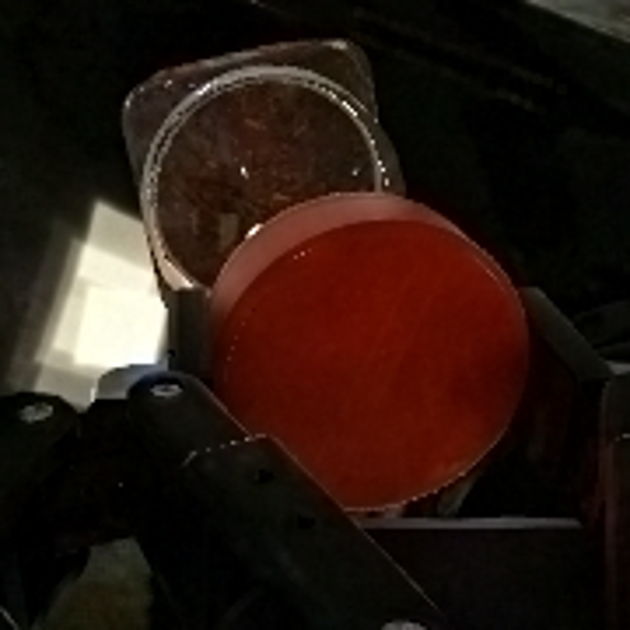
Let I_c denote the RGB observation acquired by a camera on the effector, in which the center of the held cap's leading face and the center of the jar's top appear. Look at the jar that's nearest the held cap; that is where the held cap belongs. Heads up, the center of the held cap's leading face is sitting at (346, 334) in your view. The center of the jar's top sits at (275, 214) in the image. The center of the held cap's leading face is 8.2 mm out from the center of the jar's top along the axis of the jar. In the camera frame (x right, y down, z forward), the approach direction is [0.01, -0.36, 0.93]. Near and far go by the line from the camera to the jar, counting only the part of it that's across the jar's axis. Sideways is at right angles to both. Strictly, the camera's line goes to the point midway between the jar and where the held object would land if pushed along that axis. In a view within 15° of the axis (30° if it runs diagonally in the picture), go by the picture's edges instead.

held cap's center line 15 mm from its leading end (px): (364, 365)
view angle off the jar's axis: 12°
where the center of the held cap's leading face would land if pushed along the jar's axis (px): (339, 321)
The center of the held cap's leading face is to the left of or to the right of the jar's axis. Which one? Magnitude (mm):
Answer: 0.6 mm right
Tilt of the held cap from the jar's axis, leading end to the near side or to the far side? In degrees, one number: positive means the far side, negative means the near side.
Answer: -5
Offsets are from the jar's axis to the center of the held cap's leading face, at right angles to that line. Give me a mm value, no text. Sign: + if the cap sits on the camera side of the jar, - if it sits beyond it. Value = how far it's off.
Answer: -25.7
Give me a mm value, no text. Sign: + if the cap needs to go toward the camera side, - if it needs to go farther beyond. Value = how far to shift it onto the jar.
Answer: 25.7
